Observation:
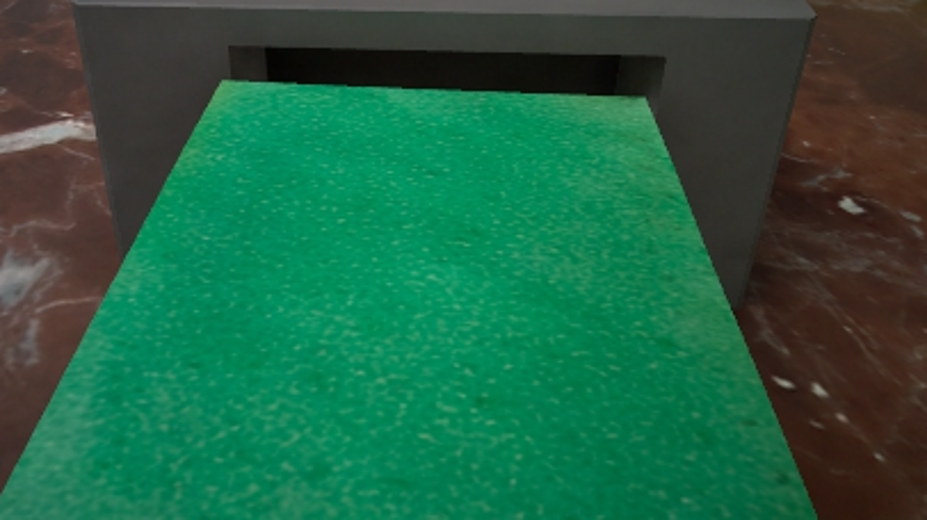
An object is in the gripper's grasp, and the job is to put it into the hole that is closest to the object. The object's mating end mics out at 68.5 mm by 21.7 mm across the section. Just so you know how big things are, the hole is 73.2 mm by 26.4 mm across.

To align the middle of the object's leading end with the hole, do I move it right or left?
right
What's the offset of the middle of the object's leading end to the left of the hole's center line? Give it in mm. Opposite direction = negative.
+2
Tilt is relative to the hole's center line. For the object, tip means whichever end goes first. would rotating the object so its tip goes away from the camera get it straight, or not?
no
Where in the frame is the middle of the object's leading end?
(430, 146)
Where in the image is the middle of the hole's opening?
(444, 119)
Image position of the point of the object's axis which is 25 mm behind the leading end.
(426, 224)
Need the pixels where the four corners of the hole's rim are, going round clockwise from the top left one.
(227, 45), (667, 54), (644, 187), (240, 177)
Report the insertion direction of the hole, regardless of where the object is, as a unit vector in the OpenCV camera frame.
[0.03, -0.56, 0.83]
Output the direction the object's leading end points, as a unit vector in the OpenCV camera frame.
[0.05, -0.49, 0.87]
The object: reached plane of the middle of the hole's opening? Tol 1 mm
no
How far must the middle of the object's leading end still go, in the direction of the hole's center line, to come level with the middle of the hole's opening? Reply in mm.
9 mm
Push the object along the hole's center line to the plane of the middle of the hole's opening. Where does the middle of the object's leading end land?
(430, 119)
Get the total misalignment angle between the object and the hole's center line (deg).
5
